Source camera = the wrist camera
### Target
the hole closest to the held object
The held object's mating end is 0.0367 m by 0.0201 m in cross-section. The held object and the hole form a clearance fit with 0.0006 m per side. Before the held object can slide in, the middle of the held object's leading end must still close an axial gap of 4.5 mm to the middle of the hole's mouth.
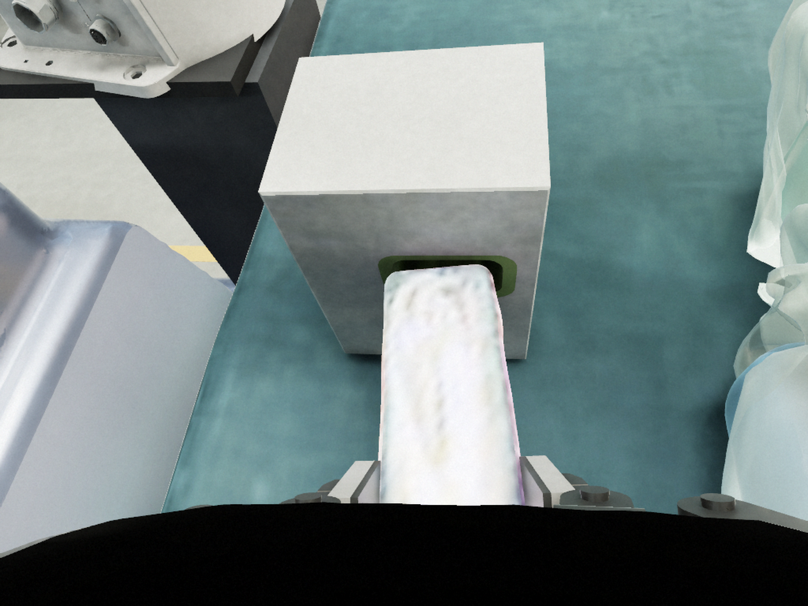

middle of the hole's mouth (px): (447, 277)
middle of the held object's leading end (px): (439, 279)
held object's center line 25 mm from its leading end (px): (443, 344)
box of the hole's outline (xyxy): [389, 259, 503, 294]
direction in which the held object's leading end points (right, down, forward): [-0.01, -0.82, 0.57]
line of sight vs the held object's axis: 53°
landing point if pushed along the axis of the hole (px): (439, 268)
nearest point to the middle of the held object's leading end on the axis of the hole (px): (446, 288)
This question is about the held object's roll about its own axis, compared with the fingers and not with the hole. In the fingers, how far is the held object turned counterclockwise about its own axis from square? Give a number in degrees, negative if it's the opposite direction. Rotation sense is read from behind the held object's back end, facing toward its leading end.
1
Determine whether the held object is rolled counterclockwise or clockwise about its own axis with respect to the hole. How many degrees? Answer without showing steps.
1° clockwise
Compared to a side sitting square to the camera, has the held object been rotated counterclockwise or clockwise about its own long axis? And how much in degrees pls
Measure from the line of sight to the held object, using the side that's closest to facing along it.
2° counterclockwise
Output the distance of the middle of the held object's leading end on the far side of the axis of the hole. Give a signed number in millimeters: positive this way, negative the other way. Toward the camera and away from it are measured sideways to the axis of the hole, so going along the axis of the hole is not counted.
-5
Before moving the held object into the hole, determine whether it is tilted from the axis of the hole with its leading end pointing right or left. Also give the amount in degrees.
6° left
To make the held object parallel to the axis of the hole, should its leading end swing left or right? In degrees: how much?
6° right
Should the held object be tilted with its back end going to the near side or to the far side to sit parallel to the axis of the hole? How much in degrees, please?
5° to the far side
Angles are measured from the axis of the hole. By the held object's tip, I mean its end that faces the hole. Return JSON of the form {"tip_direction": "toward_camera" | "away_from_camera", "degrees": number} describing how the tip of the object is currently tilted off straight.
{"tip_direction": "away_from_camera", "degrees": 5}
